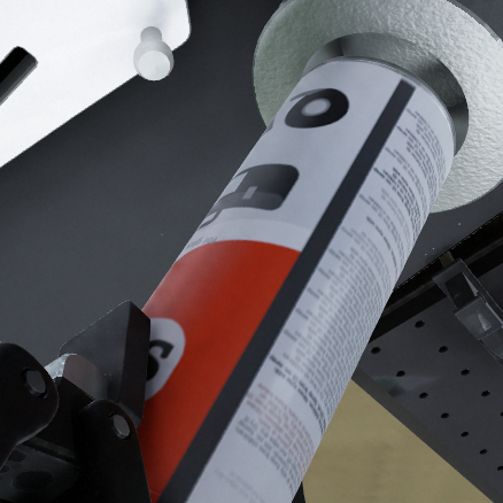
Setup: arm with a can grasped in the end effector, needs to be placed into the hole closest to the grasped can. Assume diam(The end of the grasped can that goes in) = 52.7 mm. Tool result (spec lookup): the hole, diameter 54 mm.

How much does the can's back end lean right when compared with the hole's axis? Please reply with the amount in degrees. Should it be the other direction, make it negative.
-2
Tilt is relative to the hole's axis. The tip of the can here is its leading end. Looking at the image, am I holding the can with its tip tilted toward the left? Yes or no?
No
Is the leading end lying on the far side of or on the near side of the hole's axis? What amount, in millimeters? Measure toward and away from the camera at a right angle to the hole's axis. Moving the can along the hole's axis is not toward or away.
Far side, 0.3 mm
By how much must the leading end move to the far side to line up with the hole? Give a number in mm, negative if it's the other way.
-0.3
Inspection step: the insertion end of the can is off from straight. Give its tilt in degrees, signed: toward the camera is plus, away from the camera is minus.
2°
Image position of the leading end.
(372, 128)
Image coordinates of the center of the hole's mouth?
(380, 110)
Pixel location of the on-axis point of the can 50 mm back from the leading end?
(304, 244)
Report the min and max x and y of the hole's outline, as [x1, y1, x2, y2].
[300, 32, 469, 178]
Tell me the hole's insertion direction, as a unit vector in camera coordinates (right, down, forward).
[0.41, -0.74, 0.54]
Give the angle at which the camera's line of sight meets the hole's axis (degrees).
41°
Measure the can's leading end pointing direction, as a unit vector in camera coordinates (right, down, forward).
[0.45, -0.74, 0.50]
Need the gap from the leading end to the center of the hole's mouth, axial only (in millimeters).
8.0 mm
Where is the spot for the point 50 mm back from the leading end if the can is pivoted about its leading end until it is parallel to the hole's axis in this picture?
(313, 243)
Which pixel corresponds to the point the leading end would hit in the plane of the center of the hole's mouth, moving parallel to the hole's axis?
(380, 111)
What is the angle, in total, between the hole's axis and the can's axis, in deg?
3°
